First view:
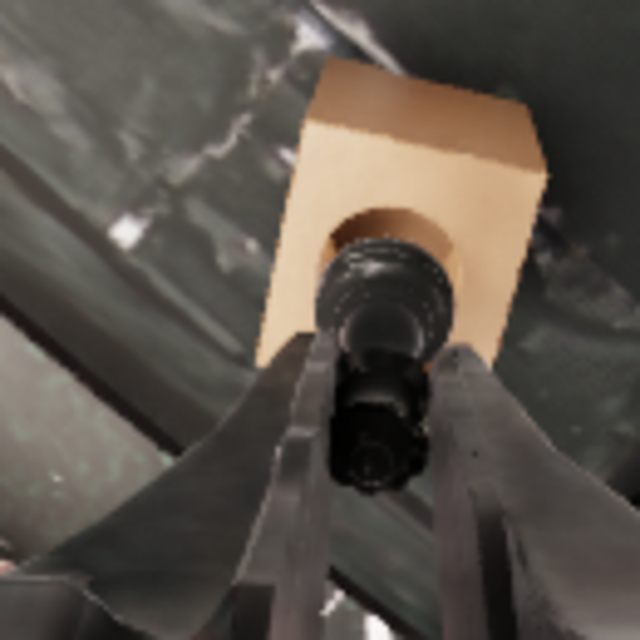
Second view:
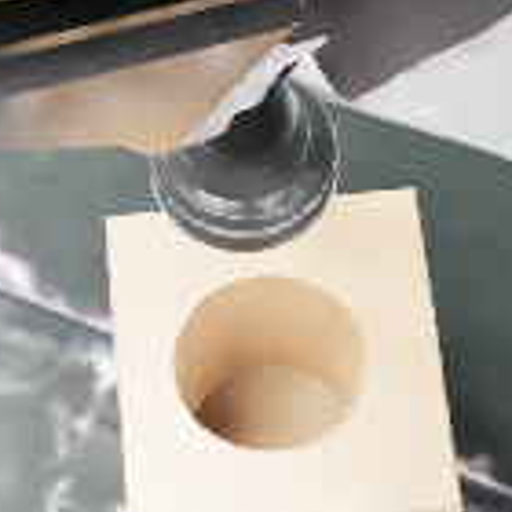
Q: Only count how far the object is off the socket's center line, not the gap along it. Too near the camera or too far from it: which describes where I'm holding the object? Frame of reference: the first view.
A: Too near the camera.
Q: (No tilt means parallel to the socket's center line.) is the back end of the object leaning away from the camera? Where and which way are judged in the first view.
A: yes
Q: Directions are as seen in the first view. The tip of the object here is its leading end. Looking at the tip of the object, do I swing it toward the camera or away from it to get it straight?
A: Away
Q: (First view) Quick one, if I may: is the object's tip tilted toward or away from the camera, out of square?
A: Toward
